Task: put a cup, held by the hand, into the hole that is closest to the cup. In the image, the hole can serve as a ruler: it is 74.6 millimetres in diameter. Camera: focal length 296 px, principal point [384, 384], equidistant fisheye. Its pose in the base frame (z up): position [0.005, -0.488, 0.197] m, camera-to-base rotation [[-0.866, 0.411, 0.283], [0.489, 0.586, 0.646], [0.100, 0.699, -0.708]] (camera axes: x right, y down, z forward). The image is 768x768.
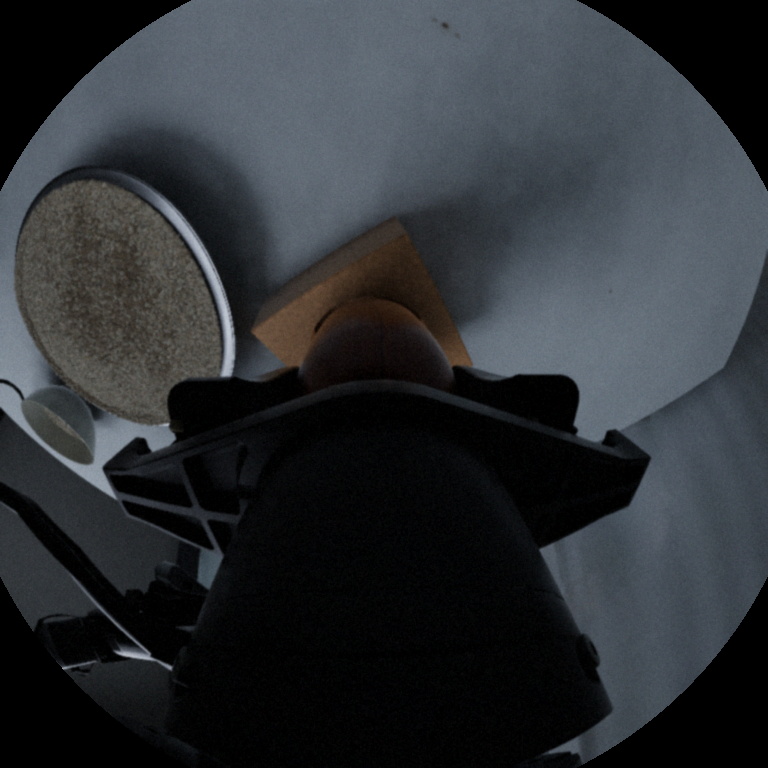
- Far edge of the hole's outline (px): [374, 391]

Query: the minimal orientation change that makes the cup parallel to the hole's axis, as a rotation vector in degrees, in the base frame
[-4, 1, 0]
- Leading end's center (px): [371, 347]
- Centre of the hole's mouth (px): [370, 349]

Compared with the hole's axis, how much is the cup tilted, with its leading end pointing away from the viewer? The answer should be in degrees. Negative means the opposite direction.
4

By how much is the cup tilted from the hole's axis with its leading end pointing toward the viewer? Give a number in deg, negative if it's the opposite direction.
-4
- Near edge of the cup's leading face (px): [365, 297]
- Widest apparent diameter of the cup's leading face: 109 px
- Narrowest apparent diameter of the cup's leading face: 91 px

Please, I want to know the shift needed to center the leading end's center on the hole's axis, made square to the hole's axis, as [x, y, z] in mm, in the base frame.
[4.1, 6.9, 0.0]

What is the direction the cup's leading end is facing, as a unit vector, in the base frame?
[0.02, 0.07, -1.00]

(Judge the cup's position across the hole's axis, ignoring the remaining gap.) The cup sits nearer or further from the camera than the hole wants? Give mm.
Nearer, 8.0 mm.

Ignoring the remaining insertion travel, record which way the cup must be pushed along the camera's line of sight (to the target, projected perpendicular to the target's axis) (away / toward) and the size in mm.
Away, 8.0 mm

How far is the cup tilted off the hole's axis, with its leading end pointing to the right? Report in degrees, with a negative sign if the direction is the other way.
1

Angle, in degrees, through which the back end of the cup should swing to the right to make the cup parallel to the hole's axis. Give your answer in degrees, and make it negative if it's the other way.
1
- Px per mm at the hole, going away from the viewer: 1.3
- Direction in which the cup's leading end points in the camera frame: [-0.08, -0.64, 0.76]
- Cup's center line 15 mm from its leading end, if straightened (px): [373, 364]
